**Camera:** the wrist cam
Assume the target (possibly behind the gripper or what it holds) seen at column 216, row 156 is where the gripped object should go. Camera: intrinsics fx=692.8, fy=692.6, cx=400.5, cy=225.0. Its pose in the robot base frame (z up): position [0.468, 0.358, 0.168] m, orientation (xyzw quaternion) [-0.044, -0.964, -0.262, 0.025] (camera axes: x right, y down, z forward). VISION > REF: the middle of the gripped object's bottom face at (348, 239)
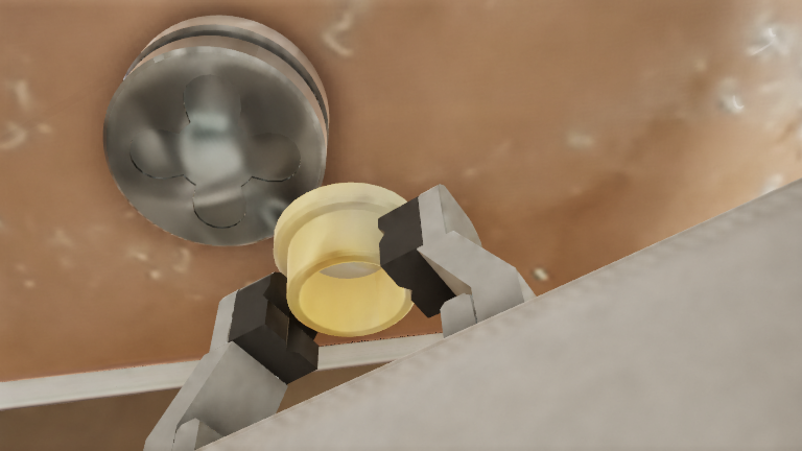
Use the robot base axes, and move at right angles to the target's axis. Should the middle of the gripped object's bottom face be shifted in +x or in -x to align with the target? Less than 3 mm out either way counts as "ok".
+x
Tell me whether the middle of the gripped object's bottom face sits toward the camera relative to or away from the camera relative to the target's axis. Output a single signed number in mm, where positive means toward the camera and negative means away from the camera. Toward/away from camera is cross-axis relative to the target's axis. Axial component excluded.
-10
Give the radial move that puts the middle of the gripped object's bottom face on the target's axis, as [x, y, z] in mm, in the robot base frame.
[28.1, -18.7, 0.0]
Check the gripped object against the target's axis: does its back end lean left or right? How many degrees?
5° right
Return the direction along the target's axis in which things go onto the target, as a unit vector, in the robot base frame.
[0.00, 0.00, -1.00]
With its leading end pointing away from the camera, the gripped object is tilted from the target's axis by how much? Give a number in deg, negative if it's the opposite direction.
-12
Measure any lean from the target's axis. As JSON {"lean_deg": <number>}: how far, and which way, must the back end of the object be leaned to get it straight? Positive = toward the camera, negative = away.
{"lean_deg": 12}
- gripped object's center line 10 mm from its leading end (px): (351, 271)
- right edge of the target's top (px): (325, 174)
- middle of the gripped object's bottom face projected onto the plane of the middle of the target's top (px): (348, 215)
